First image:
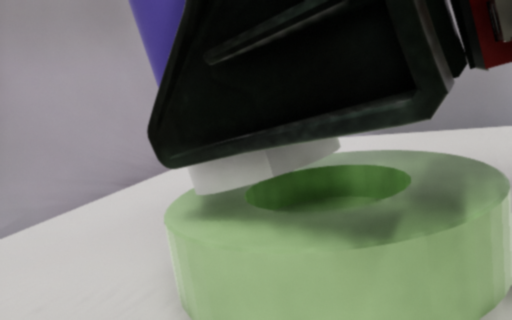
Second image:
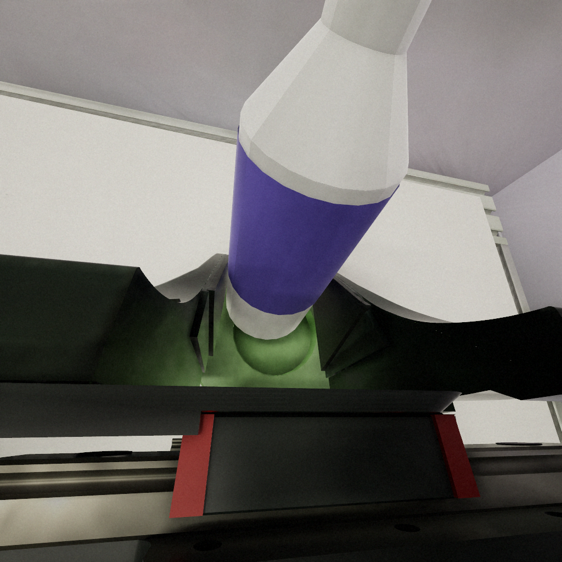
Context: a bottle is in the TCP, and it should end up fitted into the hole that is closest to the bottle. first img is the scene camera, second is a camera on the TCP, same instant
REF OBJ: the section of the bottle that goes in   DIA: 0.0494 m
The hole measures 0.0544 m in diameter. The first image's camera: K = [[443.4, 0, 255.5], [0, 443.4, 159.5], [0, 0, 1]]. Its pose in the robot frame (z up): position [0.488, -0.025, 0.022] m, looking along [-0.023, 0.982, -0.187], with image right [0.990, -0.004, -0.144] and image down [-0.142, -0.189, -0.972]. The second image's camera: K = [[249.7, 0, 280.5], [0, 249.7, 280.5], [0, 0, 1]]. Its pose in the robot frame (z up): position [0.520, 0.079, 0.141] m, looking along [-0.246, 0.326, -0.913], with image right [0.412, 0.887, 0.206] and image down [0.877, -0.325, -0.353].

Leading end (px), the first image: (267, 168)
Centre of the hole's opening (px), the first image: (324, 184)
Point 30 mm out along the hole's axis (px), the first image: (314, 94)
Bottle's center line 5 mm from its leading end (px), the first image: (262, 154)
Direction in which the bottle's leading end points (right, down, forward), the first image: [0.31, 0.95, 0.08]
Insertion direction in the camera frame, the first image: [0.14, 0.97, 0.19]
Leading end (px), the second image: (266, 301)
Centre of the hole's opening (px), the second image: (276, 330)
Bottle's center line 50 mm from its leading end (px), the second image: (284, 251)
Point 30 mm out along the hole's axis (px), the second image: (286, 320)
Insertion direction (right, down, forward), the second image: [-0.21, 0.35, 0.91]
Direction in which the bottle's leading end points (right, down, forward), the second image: [-0.22, 0.53, 0.82]
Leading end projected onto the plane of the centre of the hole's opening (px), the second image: (264, 304)
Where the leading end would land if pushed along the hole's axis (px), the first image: (270, 192)

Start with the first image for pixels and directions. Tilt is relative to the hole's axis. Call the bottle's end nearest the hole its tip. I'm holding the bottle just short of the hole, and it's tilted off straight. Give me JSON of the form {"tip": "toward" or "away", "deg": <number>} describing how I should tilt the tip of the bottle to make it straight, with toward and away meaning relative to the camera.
{"tip": "away", "deg": 5}

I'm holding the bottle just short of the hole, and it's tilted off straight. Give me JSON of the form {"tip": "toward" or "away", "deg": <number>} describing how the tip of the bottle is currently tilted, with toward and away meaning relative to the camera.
{"tip": "toward", "deg": 5}

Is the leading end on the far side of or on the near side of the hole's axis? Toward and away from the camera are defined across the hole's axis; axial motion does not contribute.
Near side

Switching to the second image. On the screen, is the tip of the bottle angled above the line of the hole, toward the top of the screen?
No
